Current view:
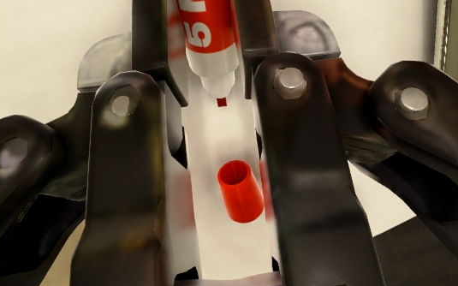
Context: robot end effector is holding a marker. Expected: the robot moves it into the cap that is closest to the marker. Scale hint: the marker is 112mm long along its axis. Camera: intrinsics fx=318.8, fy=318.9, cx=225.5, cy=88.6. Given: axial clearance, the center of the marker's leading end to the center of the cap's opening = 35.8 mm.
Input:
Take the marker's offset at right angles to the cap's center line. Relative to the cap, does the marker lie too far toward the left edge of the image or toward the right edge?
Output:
It lies too far toward the right edge.

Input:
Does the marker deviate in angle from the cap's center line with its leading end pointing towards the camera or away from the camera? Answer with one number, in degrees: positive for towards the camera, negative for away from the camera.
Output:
-14

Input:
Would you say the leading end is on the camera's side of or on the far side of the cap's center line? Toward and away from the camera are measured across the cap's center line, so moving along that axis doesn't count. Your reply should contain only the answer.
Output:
Far side

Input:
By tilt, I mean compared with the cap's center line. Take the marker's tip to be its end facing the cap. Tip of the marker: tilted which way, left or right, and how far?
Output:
5° to the left

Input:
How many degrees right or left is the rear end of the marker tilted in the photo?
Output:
5° right.

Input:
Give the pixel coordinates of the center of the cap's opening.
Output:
x=233, y=173

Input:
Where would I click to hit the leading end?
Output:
x=222, y=103

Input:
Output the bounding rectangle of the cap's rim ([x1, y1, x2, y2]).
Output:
[220, 162, 247, 184]

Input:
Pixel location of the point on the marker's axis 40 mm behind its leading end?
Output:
x=205, y=9

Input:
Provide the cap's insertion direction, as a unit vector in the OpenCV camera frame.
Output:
[0.24, 0.79, 0.56]

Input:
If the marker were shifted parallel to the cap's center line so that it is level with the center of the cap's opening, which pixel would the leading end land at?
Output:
x=243, y=167
